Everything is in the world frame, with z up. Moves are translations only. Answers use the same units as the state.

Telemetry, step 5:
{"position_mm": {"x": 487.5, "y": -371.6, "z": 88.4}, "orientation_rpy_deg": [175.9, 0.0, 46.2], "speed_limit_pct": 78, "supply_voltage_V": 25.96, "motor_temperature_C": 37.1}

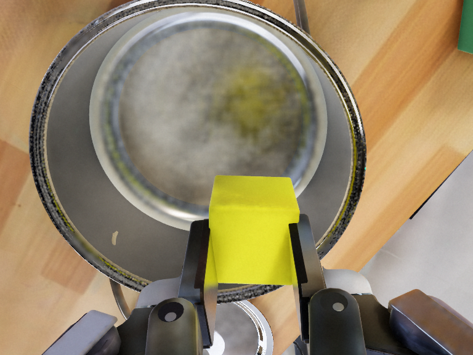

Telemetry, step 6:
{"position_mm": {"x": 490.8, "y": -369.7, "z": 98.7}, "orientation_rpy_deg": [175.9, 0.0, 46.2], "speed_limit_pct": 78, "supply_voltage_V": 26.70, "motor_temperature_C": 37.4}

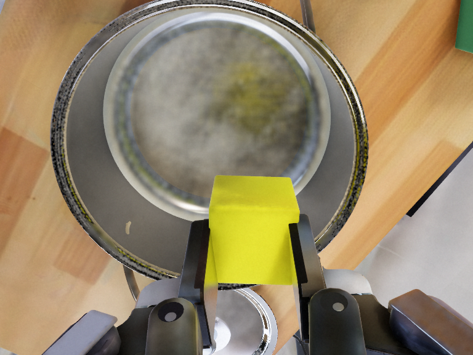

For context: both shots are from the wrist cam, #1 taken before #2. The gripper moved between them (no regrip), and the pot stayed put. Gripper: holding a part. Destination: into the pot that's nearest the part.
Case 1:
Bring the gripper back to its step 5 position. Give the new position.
{"x": 487.5, "y": -371.6, "z": 88.4}
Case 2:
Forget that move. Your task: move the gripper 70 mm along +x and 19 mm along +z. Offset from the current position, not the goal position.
{"x": 70.0, "y": 0.0, "z": 19.0}
